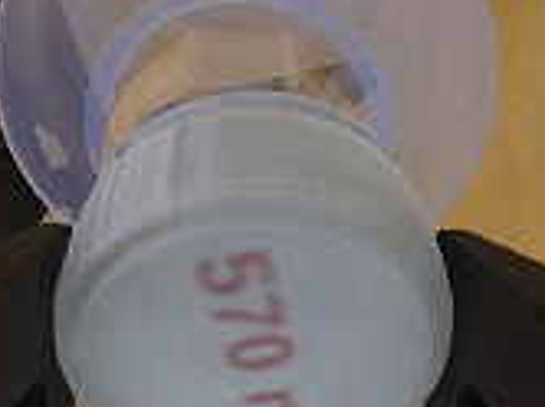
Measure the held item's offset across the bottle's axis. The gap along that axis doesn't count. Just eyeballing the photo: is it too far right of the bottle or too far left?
It's too far right.
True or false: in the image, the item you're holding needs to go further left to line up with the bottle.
True
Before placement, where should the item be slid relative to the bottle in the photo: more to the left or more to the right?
It should be slid more to the left.
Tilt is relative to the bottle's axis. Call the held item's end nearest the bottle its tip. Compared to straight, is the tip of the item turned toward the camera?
Yes
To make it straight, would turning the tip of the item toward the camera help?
No
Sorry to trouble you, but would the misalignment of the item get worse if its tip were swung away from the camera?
No
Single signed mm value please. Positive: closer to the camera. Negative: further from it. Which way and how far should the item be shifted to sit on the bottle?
2.8
